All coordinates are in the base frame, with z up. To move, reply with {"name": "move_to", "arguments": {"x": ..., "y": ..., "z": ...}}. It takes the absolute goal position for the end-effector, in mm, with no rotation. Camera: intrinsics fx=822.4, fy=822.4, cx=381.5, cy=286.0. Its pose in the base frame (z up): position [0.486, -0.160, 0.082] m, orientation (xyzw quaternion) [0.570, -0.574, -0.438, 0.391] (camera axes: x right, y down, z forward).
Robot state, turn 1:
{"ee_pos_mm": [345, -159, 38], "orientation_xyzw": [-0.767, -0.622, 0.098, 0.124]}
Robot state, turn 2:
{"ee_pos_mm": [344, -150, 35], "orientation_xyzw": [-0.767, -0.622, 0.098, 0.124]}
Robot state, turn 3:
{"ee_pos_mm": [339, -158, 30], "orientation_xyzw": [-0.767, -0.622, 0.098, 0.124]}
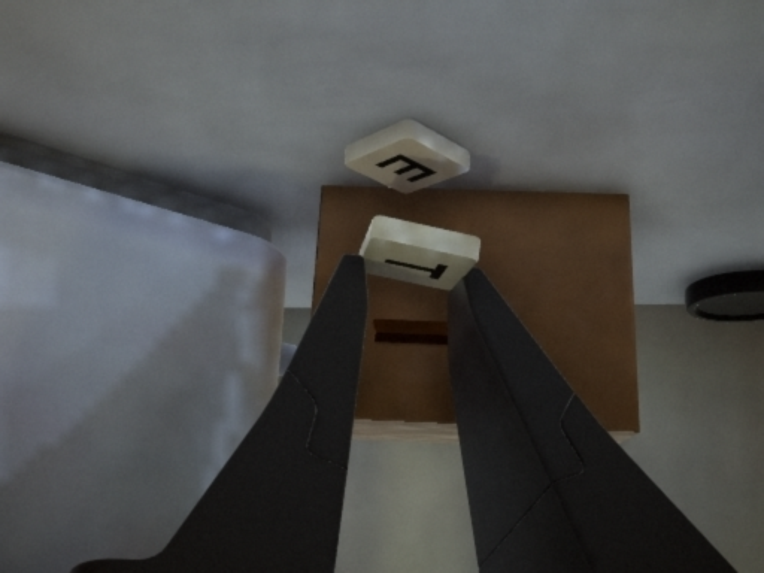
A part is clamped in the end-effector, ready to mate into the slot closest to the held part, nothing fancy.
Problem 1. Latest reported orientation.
[-0.767, -0.622, 0.098, 0.124]

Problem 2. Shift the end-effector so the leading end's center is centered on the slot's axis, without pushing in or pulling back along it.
{"name": "move_to", "arguments": {"x": 339, "y": -160, "z": 35}}

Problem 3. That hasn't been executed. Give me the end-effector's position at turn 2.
[344, -150, 35]
